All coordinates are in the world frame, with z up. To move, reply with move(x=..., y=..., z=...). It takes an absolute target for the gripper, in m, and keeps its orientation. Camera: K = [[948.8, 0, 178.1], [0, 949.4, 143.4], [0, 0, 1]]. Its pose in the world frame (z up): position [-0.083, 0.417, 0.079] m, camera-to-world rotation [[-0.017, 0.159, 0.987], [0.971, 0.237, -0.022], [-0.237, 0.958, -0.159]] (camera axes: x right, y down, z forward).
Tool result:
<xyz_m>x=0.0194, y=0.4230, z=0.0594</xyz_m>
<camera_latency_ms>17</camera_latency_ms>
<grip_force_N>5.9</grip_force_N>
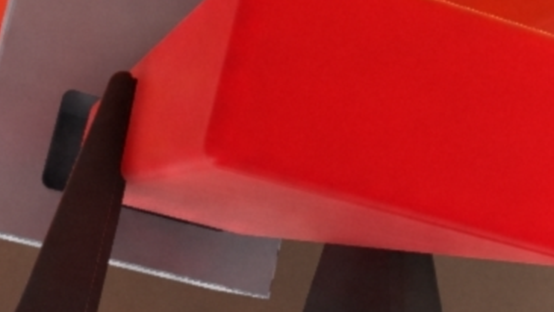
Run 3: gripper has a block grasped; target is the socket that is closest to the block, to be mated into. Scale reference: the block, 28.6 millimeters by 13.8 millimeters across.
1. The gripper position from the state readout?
x=0.0194, y=0.4230, z=0.0594
